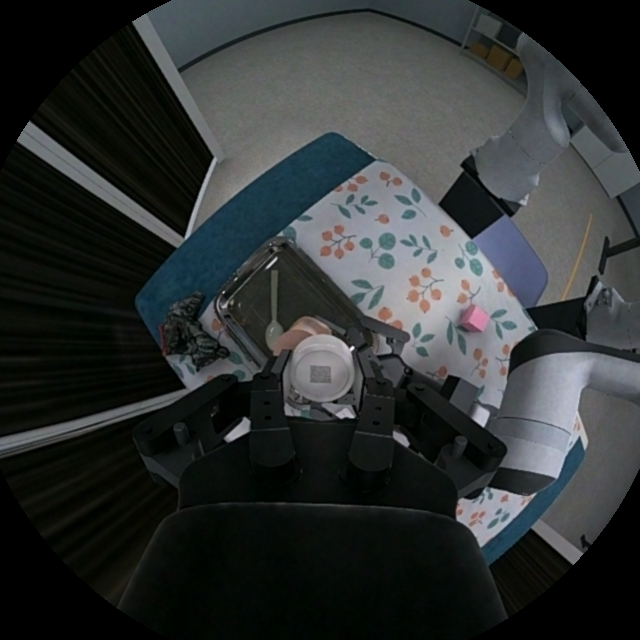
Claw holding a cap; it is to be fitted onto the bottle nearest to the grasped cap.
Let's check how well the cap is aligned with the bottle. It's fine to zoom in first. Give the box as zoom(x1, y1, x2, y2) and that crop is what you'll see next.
zoom(240, 290, 430, 480)
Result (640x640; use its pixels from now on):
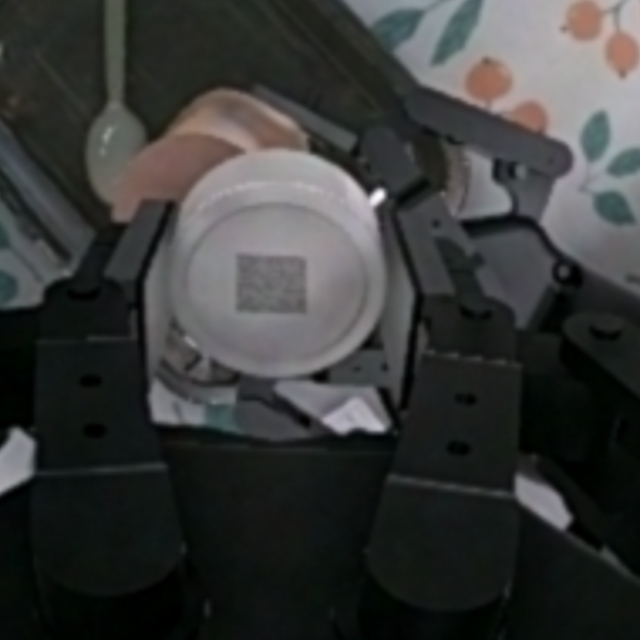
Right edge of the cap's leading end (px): (379, 244)
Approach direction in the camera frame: [0.04, 0.09, 1.00]
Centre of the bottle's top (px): (192, 215)
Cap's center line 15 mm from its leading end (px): (276, 280)
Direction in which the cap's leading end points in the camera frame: [0.02, -0.26, 0.96]
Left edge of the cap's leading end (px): (174, 245)
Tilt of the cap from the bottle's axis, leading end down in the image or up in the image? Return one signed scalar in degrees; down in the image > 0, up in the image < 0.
-20
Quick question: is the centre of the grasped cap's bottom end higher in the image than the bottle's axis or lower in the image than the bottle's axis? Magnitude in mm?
Lower, 5.2 mm
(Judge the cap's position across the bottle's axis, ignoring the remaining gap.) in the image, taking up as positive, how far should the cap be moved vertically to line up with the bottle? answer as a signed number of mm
+5.2 mm
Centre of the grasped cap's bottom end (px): (277, 246)
